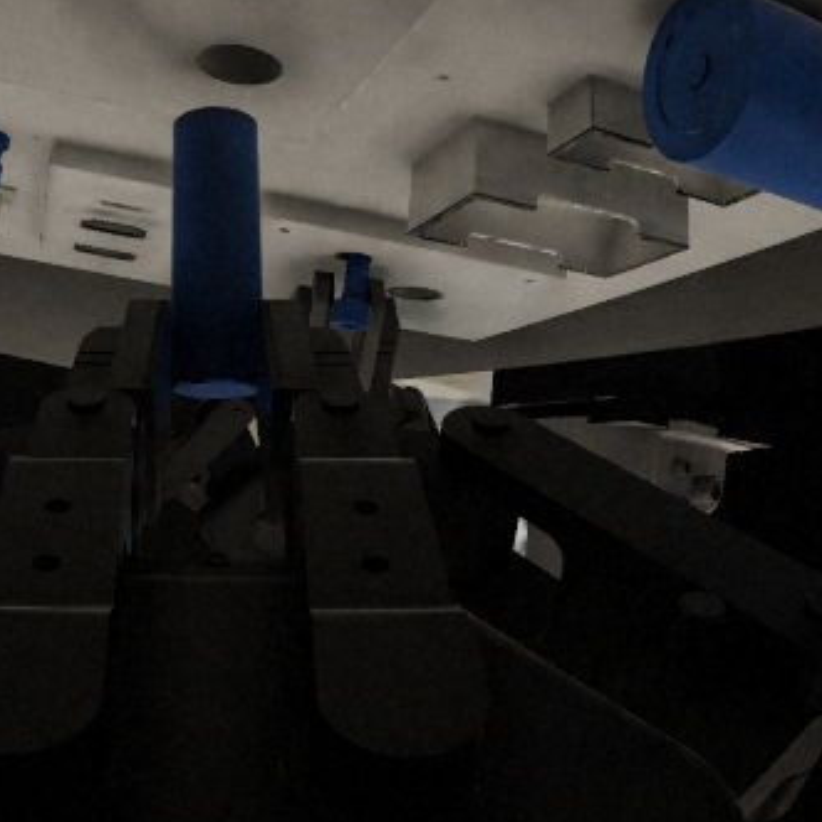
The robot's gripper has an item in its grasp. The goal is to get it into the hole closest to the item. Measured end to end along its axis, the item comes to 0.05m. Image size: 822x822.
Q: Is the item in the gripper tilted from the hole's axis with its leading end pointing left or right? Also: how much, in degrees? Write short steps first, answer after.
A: Leading end at (215, 124)
50 mm back along its center line: (216, 389)
If it were straight, that would be at (175, 388)
The difference has a component of 40.1 px right
At about 5.79 px/mm, that's 40.1 / 5.79 = 6.9 mm
Its back end leans asin(6.9 / 50) = 8° that way, so its leading end points left
Final answer: 8° left

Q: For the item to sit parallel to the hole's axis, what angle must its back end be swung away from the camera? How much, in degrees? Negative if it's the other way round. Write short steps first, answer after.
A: If it were straight, the item would be seen about 67° from end-on
It's seen about 64° from end-on
Its back end leans 67 - 64 = 3° towards the camera, so its leading end points away from the camera
Final answer: 3
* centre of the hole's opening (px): (239, 66)
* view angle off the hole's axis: 63°
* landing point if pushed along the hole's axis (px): (224, 64)
